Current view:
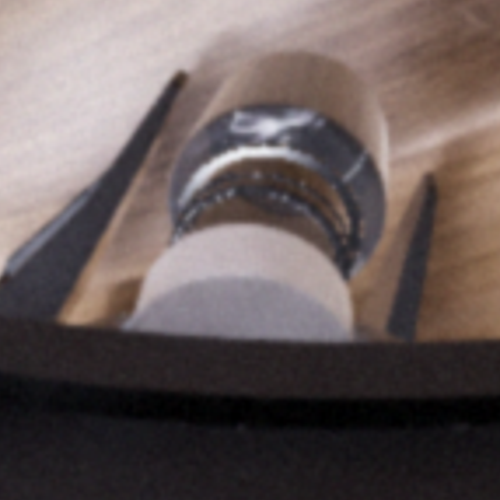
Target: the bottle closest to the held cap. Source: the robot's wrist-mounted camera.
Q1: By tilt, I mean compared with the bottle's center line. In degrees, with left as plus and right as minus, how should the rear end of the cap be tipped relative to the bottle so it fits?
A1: +5.4°
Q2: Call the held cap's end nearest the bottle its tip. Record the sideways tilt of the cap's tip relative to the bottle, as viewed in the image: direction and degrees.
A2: Left, 5.4°
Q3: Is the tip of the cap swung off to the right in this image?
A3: No.
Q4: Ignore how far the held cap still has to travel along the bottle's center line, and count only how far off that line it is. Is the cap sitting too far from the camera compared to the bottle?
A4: Yes
